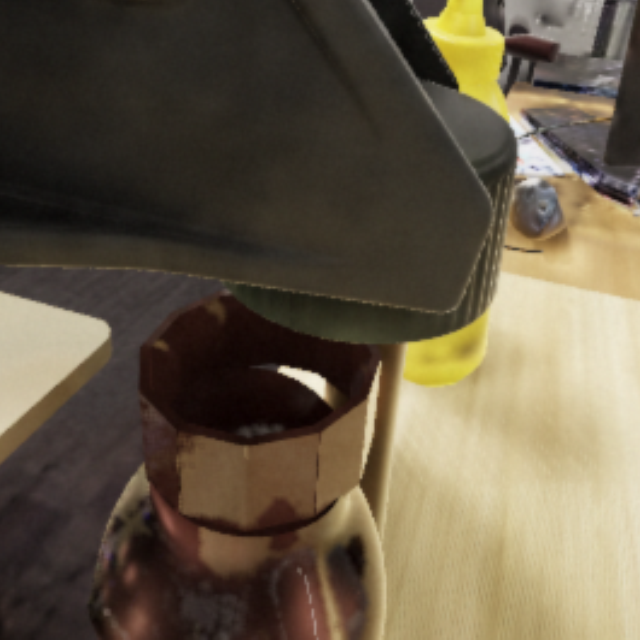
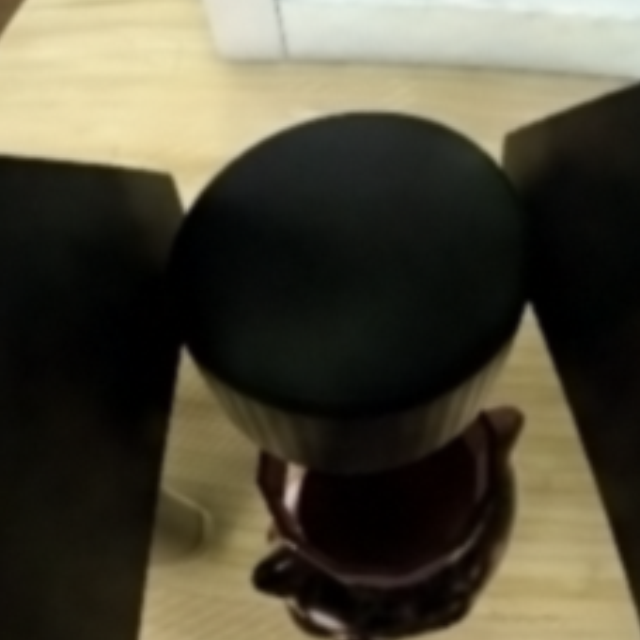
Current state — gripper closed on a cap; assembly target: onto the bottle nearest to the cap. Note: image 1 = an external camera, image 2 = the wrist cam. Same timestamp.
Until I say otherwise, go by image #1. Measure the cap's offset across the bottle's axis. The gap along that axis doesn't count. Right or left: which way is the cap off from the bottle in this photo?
It's off to the right.
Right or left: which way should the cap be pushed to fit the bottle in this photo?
It should be pushed to the left.
